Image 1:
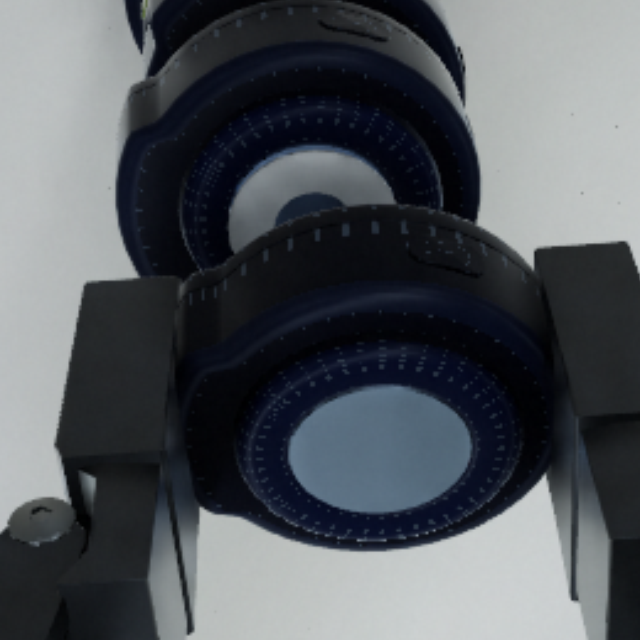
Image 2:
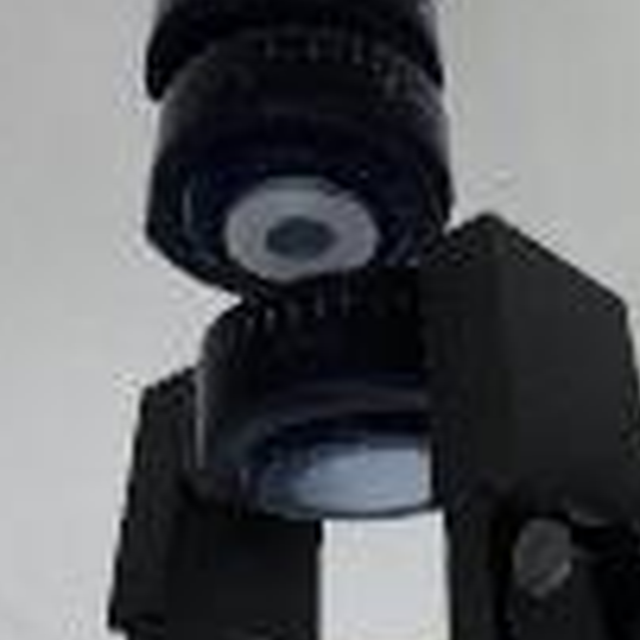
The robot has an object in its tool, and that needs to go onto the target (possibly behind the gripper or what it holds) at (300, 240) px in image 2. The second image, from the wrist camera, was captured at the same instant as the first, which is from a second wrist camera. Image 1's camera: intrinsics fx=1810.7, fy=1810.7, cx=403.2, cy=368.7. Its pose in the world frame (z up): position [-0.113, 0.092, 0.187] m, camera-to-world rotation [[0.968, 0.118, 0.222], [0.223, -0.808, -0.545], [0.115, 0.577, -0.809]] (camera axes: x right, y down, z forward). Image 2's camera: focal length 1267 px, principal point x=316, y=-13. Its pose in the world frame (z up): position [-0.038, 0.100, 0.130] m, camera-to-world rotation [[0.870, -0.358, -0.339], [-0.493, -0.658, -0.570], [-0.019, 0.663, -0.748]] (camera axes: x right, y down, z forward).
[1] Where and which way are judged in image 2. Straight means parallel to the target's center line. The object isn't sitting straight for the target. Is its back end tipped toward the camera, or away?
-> Away

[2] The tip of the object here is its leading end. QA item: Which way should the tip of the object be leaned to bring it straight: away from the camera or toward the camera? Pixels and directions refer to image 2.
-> The tip should be leaned 8° away from the camera.

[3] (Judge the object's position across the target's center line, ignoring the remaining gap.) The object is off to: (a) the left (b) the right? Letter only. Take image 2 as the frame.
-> b

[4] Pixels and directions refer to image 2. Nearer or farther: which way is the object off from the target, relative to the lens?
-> Farther

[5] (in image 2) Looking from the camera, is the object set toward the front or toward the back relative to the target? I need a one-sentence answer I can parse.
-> It is set toward the back.

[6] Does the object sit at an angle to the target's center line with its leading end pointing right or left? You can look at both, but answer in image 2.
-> left
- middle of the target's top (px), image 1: x=314, y=228
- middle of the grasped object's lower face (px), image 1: x=360, y=342
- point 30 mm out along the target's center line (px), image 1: x=346, y=450
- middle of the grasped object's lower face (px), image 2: x=358, y=345
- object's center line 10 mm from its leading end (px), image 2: x=367, y=459
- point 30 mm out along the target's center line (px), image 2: x=289, y=564
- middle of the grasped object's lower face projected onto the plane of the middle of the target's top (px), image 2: x=358, y=252
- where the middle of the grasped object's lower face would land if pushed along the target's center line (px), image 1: x=349, y=275
